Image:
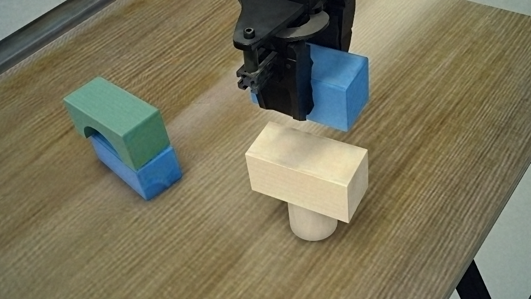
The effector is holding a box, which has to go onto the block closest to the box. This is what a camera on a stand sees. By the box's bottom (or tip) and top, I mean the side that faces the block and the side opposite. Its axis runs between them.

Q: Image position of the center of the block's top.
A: [305, 151]
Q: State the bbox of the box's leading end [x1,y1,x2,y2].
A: [250, 73, 371, 133]
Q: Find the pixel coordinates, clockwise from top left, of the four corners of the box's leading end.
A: [276, 73], [371, 100], [347, 133], [250, 102]
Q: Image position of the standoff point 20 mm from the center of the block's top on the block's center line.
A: [303, 123]
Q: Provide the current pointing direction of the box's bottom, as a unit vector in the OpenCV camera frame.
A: [0.11, 0.71, 0.69]
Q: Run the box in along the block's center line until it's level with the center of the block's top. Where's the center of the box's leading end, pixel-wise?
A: [311, 123]
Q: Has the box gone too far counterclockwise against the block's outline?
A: No
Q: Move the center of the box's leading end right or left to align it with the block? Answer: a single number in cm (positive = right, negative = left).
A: -0.42
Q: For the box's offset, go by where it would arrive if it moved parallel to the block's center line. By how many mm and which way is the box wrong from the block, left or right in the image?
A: 4.2 mm right
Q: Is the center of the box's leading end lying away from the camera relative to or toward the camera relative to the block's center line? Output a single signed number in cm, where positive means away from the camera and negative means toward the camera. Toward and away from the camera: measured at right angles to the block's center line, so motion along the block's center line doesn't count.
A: 2.25
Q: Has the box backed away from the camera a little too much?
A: Yes
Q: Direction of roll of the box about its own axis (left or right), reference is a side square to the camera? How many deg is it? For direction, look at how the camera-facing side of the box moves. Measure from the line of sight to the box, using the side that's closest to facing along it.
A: 32° left
